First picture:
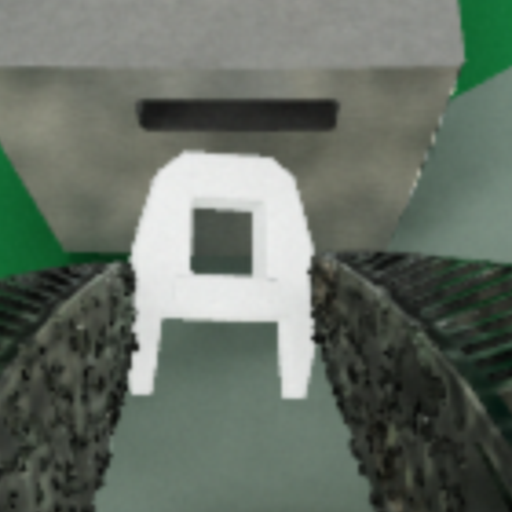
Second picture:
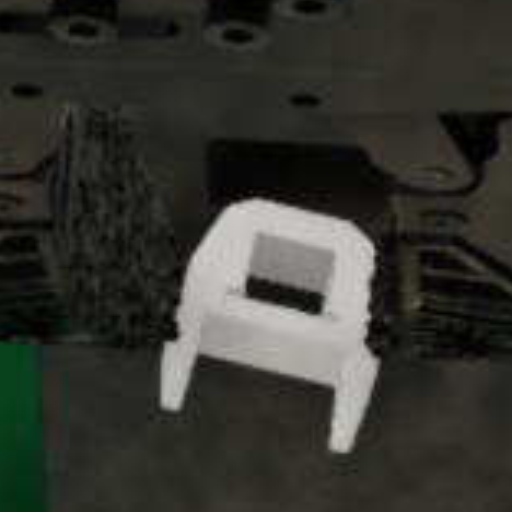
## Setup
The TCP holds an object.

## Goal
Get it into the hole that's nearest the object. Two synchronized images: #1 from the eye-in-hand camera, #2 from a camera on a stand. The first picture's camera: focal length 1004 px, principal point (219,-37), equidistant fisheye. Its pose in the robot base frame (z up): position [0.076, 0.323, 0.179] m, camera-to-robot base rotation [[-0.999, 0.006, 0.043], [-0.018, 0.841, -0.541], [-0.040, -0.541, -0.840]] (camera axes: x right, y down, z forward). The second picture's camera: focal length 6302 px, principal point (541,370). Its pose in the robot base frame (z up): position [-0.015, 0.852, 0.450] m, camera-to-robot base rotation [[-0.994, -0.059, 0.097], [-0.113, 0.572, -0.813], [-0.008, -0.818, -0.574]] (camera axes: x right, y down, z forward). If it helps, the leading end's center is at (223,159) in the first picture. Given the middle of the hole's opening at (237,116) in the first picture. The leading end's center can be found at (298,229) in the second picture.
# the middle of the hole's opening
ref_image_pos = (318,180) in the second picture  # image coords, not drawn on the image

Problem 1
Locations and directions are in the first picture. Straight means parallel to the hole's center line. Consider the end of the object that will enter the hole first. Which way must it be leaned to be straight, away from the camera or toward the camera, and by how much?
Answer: Away from the camera, 7°

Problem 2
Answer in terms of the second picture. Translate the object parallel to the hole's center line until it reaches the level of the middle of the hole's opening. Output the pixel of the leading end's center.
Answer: (304,207)

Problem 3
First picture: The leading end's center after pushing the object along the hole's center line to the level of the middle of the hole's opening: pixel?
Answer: (224,127)

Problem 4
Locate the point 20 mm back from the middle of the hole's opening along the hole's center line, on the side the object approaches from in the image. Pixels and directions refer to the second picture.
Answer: (292,280)

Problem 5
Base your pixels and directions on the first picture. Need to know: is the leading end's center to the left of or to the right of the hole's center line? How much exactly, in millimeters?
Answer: 1.6 mm left

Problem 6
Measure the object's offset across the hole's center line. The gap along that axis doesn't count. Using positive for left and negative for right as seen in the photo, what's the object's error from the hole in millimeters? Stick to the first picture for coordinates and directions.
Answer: +1.6 mm

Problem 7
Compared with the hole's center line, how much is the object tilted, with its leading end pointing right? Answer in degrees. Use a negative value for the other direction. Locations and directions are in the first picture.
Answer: 0

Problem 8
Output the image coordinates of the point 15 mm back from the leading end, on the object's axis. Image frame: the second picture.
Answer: (279,318)

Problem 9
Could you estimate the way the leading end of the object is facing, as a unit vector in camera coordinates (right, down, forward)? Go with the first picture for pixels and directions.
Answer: [0.01, -0.90, 0.43]

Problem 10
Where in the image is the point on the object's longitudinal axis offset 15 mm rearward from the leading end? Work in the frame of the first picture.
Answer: (222,276)

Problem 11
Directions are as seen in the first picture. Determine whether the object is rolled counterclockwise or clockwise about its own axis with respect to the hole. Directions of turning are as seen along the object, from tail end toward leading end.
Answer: clockwise

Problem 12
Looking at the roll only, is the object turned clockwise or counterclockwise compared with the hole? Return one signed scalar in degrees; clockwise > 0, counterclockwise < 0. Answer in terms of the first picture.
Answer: 15

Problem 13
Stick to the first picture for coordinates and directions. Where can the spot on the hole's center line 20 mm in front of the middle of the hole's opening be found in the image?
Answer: (235,269)

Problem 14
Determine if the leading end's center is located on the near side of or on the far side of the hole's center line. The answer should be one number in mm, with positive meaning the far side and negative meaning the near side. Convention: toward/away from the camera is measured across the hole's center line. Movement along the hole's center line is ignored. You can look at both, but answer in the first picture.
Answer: 3.8

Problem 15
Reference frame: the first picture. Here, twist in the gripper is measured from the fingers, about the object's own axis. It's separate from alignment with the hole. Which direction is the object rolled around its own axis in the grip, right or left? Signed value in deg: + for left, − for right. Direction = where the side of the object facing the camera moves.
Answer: -14

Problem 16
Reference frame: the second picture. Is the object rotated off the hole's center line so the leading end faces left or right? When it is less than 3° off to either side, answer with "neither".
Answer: neither
